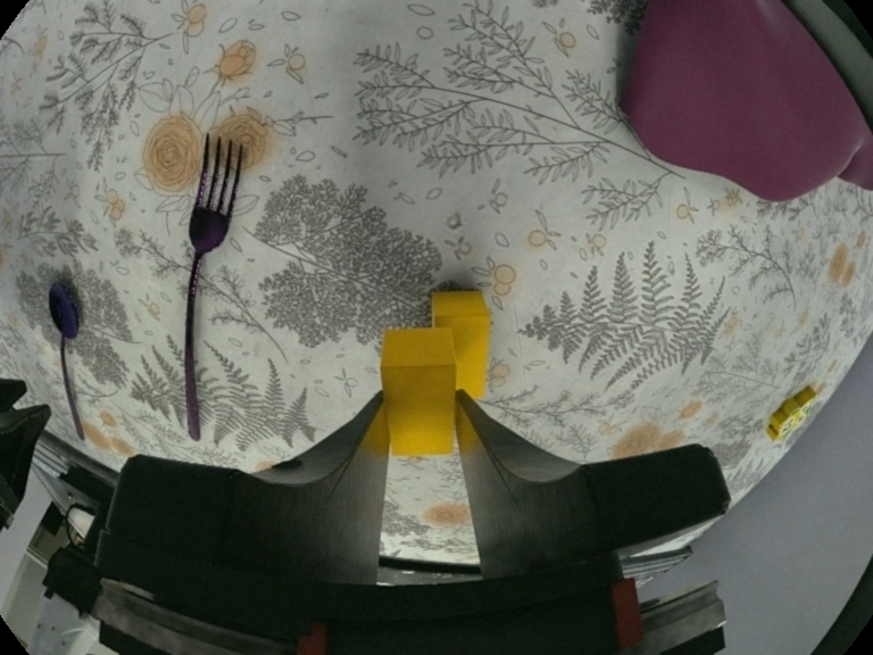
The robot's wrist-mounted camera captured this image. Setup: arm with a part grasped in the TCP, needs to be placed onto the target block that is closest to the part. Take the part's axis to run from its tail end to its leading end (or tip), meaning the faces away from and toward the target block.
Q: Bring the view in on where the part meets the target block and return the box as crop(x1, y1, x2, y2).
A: crop(270, 260, 520, 510)
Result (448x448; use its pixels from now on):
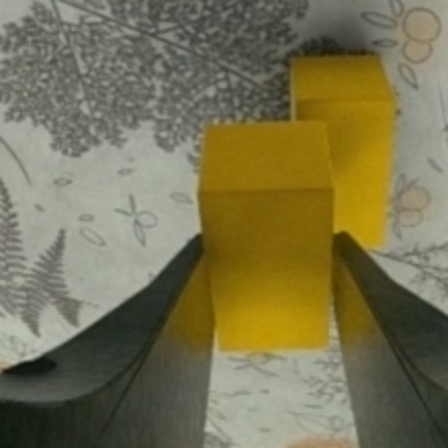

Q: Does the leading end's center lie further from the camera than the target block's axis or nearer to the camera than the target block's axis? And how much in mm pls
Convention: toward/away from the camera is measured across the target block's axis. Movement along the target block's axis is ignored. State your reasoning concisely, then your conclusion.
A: Leading end at x=268, y=208, target block at x=343, y=182
Gap along the axis ≈ 13.4 mm
Pushed straight on, it lands at x=267, y=175
Its miss has a component of 14.0 px nearer to the camera
Scale that way ≈ 3.09 px/mm
Offset = 14.0 / 3.09 = 4.5 mm
=> Nearer, 4.5 mm

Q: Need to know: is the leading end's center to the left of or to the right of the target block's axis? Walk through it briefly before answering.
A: Leading end at x=268, y=208, target block at x=343, y=182
Gap along the axis ≈ 13.4 mm
Pushed straight on, it lands at x=267, y=175
Its miss has a component of 74.9 px to the left
Scale that way ≈ 3.84 px/mm
Offset = 74.9 / 3.84 = 19.5 mm
=> Left

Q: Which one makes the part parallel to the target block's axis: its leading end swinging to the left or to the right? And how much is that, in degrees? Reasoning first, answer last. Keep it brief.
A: Leading end at x=268, y=208
20 mm back along its center line: x=269, y=267
If it were straight, that would be at x=269, y=265
The difference has a component of 0.5 px to the left
At about 4.58 px/mm, that's 0.5 / 4.58 = 0.1 mm
Its tail end leans asin(0.1 / 20) = 0° that way
=> 0°
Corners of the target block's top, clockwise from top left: x=293, y=100, x=398, y=96, x=384, y=249, x=295, y=254
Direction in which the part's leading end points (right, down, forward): [-0.05, -0.53, 0.84]
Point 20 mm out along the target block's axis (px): x=352, y=231
